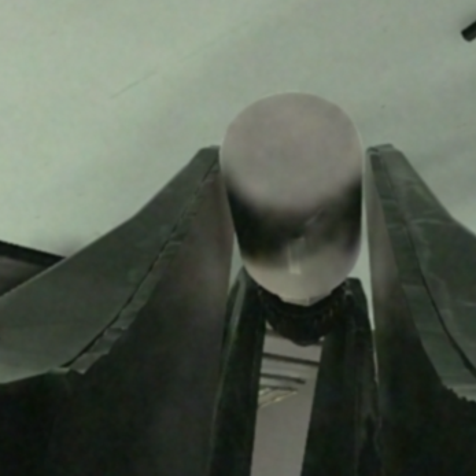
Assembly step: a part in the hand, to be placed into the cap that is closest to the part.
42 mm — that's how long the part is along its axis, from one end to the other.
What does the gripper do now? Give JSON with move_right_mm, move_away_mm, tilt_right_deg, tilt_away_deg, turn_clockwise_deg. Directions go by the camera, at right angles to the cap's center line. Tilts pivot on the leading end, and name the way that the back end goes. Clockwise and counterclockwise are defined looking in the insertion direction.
{"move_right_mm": -0.4, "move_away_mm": 0.4, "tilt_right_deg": 1, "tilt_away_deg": 0, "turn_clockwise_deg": 0}

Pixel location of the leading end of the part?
(303, 274)

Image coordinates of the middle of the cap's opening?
(301, 278)

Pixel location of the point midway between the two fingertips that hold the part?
(295, 126)

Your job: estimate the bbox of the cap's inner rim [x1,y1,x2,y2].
[263, 245, 338, 314]

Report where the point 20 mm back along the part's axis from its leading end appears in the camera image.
(298, 219)

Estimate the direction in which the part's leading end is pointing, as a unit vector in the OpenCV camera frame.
[0.03, 0.58, 0.81]

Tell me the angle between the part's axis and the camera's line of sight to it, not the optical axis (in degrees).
25 deg

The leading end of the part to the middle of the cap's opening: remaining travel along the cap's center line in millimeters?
2.7 mm

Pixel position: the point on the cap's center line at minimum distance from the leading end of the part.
(300, 272)

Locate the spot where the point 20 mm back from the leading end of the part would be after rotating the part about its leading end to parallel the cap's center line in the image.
(300, 219)
